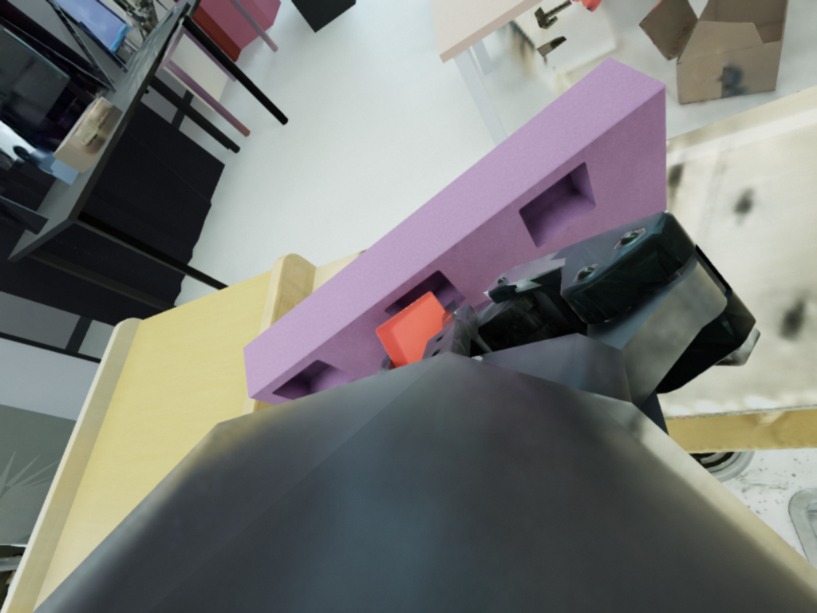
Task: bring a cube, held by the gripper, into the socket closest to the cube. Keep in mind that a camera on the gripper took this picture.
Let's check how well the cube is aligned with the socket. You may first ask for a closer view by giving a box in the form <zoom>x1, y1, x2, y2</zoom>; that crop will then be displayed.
<zoom>300, 180, 500, 380</zoom>
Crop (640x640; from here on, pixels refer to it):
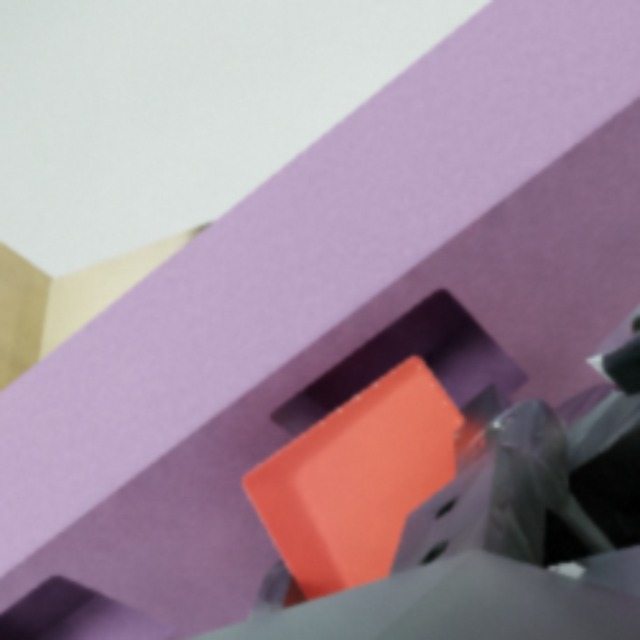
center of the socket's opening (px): x=404, y=397
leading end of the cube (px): x=362, y=455
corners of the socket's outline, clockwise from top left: x=266, y=416, x=442, y=285, x=531, y=379, x=372, y=492
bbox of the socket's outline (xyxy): [266, 285, 531, 492]
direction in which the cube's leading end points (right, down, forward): [-0.45, -0.70, 0.55]
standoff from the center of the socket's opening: 9.0 mm
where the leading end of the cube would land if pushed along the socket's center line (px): x=341, y=410
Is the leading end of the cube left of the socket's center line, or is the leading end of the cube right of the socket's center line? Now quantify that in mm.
left, 9.4 mm
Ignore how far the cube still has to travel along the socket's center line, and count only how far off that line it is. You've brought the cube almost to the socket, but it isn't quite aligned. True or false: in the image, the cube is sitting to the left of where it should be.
True
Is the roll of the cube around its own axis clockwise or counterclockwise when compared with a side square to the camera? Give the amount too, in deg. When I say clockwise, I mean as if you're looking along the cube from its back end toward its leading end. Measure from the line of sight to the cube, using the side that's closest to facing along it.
counterclockwise, 5°
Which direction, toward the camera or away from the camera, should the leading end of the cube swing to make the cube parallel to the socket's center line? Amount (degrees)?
away, 4°
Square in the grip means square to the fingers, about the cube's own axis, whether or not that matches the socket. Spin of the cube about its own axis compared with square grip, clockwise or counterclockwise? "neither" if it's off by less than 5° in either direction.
clockwise
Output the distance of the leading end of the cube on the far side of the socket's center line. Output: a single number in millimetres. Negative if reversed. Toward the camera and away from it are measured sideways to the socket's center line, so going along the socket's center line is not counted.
-4.1
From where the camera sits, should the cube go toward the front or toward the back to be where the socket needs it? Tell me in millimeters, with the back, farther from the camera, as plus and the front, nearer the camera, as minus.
+4.1 mm
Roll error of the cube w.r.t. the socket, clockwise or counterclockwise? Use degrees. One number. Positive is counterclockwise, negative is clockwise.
-8
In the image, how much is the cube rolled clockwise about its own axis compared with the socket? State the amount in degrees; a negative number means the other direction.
8
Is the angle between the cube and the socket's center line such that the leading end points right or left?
left
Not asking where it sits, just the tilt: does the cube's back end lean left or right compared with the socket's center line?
right
